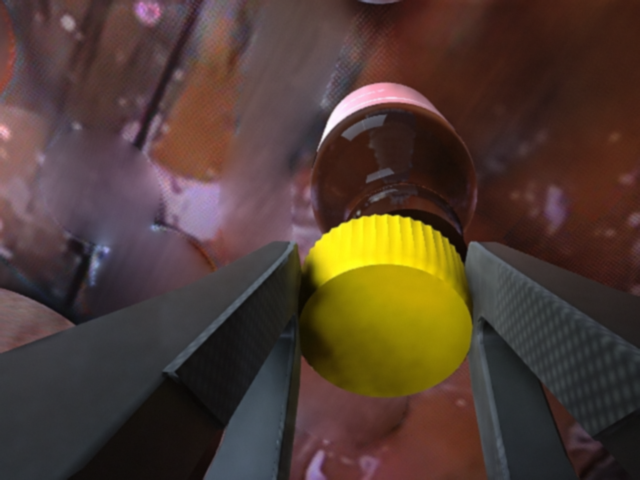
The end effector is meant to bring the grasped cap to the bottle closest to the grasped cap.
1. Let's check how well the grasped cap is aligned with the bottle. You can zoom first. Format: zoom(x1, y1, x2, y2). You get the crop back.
zoom(210, 110, 530, 430)
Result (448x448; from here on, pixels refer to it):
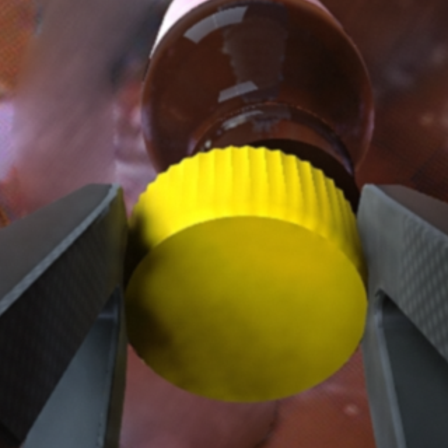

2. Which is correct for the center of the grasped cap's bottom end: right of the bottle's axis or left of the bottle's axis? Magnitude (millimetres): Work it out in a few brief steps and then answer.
Leading end at x=240, y=247, bottle at x=274, y=221
Gap along the axis ≈ 8.5 mm
Pushed straight on, it lands at x=238, y=221
Its miss has a component of 36.2 px left
Scale that way ≈ 6.97 px/mm
Offset = 36.2 / 6.97 = 5.2 mm
So: left, 5.2 mm

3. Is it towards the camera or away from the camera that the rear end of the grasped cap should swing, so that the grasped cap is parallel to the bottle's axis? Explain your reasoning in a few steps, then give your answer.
Leading end at x=240, y=247
10 mm back along its center line: x=242, y=295
If it were straight, that would be at x=242, y=283
The difference has a component of 12.0 px away from the camera
At about 7.17 px/mm, that's 12.0 / 7.17 = 1.7 mm
Its rear end leans asin(1.7 / 10) = 10° that way, so its leading end points towards the camera
So: towards
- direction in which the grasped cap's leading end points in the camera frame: [0.07, -0.52, 0.85]
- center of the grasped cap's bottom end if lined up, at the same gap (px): x=279, y=247
